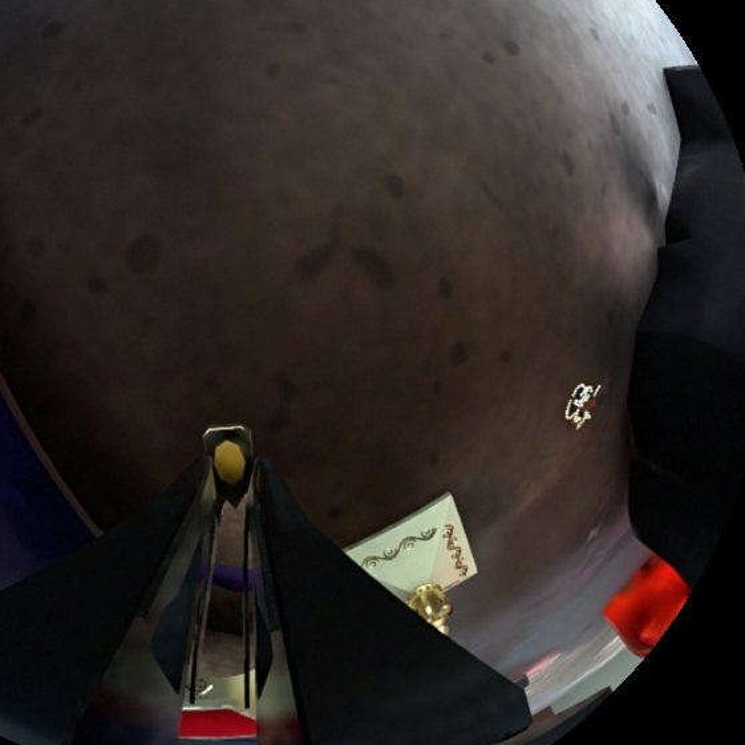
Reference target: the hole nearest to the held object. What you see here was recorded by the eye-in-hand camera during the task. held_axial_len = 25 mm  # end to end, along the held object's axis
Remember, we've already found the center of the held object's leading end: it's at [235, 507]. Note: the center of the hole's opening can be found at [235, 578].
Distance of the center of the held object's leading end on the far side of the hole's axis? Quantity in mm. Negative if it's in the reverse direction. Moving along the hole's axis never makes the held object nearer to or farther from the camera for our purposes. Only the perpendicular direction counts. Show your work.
Leading end at [235, 507], hole at [235, 578]
Gap along the axis ≈ 24.5 mm
Pushed straight in, it lands at [222, 561]
Its miss has a component of 13.4 px to the far side
Scale that way ≈ 2.38 px/mm
Offset = 13.4 / 2.38 = 5.6 mm
So: 5.6
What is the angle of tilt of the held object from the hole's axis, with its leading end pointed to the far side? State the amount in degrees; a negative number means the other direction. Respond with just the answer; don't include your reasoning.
-5
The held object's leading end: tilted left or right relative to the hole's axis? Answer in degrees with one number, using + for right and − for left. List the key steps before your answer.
Leading end at [235, 507]
20 mm back along its center line: [228, 443]
If it were straight, that would be at [250, 449]
The difference has a component of 23.7 px left
At about 4.0 px/mm, that's 23.7 / 4.0 = 5.9 mm
Its tail end leans asin(5.9 / 20) = 17° that way, so its leading end points right
So: 17
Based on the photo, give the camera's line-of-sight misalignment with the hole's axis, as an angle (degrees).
38
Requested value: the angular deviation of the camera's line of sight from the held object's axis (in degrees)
56
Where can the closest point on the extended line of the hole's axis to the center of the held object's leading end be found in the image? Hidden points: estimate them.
[251, 525]
